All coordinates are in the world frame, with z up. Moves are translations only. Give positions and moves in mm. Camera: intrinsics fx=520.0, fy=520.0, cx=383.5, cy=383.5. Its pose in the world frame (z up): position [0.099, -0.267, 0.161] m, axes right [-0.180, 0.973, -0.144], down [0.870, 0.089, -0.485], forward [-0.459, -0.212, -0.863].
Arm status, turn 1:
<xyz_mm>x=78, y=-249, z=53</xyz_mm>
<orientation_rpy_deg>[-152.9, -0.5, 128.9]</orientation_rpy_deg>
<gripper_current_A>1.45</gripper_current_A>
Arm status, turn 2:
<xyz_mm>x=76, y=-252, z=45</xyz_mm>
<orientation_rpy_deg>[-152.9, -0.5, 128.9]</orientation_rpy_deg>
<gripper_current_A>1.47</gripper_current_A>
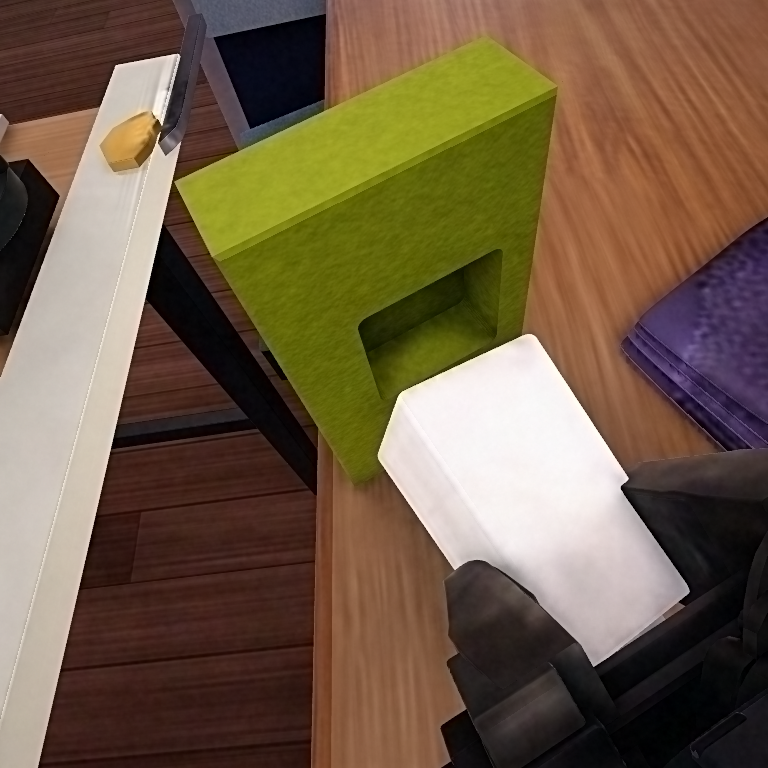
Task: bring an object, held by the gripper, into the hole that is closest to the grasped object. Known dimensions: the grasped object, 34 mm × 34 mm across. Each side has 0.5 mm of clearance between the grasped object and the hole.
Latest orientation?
[-152.9, -0.5, 128.9]
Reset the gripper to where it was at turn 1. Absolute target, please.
x=78, y=-249, z=53
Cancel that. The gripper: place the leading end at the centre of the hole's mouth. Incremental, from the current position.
x=-15, y=-4, z=4
